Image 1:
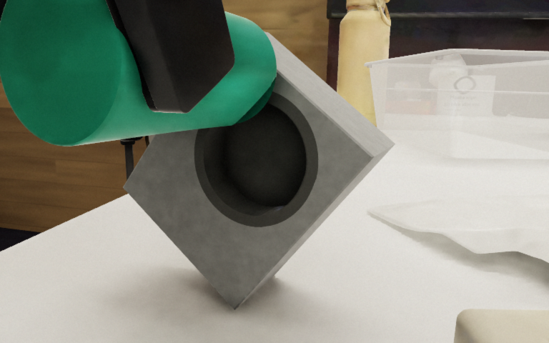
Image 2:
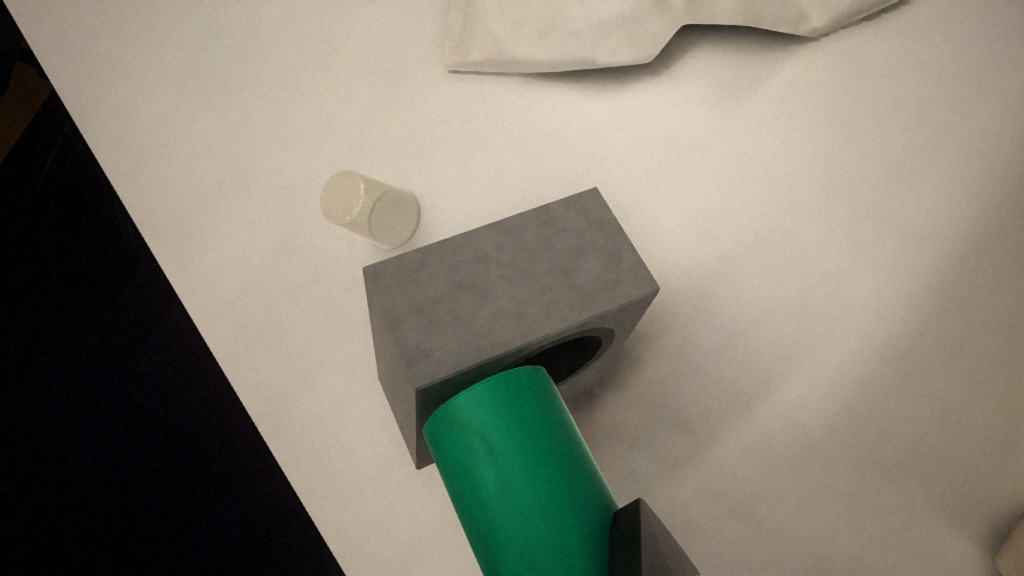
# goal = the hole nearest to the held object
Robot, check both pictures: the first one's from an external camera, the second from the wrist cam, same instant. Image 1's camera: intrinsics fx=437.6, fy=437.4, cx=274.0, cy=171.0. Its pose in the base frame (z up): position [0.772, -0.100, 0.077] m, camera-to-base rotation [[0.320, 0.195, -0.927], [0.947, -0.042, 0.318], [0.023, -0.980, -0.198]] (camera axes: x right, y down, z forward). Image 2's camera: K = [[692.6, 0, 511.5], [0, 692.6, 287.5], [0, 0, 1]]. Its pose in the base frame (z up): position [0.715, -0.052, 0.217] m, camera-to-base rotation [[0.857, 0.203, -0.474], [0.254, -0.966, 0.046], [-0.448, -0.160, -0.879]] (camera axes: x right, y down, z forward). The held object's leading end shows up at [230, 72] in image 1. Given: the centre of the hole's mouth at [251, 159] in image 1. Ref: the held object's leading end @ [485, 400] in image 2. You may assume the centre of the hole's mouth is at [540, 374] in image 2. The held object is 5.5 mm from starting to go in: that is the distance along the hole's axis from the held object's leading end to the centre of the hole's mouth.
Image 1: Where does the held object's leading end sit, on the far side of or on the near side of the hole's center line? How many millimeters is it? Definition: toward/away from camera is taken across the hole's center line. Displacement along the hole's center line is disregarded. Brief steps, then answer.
Image 1: leading end at [230, 72], hole at [251, 159]
Image 2: leading end at [485, 400], hole at [540, 374]
Let g be the gap along the axis, d the offset away from image 1's camera, and s the offset downward in image 1
s ≈ -27.0 mm
In image 1 it looks -1.4 mm out along the axis: 0.5 g + 0.85 d + 0.17 s = -1.4
In image 2 it looks -0.5 mm out along the axis: 0.97 g + 0.12 d + 0.22 s = -0.5
Solving: g = 5.5 mm, d = 0.5 mm
So: 0.5 mm to the far side

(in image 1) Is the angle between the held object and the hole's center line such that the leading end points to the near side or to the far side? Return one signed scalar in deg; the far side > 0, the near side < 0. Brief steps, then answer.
If it were straight, the held object would be seen about 31° from end-on
It's seen about 31° from end-on
Its back end leans 31 - 31 = 0°
So: 0

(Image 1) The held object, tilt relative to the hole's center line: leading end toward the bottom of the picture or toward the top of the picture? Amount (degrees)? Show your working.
Leading end at [230, 72]
50 mm back along its center line: [98, 58]
If it were straight, that would be at [96, 63]
The difference has a component of 4.3 px toward the top of the picture
At about 5.31 px/mm, that's 4.3 / 5.31 = 0.8 mm
Its back end leans asin(0.8 / 50) = 1° that way, so its leading end points toward the bottom of the picture
So: 1° down

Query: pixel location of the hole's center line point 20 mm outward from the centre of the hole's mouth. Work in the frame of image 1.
[217, 169]

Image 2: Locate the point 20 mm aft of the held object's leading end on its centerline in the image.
[525, 483]

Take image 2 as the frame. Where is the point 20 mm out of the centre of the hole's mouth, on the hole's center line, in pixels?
[577, 444]

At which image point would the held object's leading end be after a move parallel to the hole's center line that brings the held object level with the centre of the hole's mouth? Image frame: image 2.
[475, 379]

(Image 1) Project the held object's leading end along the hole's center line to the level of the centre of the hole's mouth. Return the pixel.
[239, 72]

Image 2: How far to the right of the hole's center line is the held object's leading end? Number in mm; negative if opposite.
-14.5

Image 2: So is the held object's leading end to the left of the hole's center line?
yes

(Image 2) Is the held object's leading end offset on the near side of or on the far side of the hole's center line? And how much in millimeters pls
22.8 mm to the near side

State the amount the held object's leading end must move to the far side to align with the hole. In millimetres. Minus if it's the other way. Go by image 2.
+22.8
